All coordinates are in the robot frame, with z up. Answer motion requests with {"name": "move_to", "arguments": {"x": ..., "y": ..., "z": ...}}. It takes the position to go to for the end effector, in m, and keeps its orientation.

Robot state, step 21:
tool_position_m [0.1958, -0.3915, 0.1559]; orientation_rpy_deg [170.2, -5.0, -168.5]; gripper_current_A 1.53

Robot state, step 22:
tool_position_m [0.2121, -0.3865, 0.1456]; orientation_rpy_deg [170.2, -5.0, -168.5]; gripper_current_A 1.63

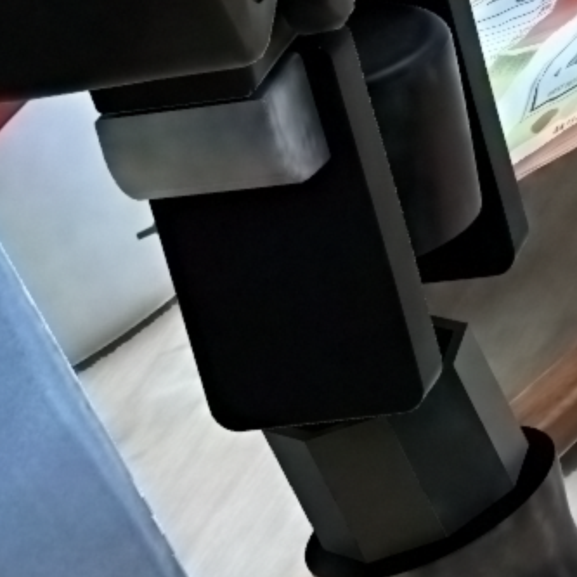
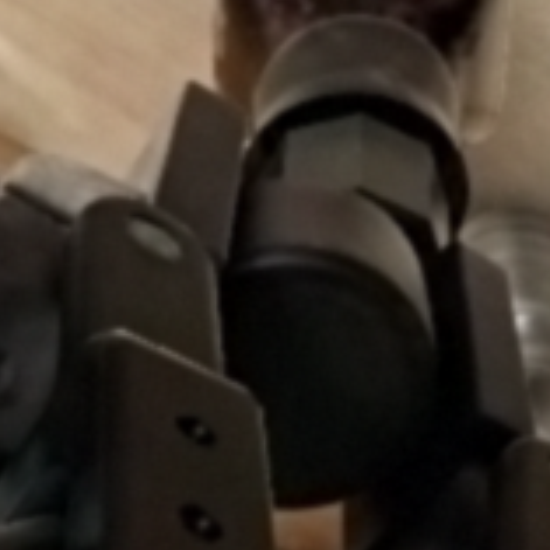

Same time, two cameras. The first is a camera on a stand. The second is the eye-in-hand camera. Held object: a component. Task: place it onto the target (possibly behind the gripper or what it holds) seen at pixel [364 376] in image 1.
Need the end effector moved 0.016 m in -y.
{"name": "move_to", "arguments": {"x": 0.2121, "y": -0.4025, "z": 0.1456}}

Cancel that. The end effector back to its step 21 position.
{"name": "move_to", "arguments": {"x": 0.1958, "y": -0.3915, "z": 0.1559}}
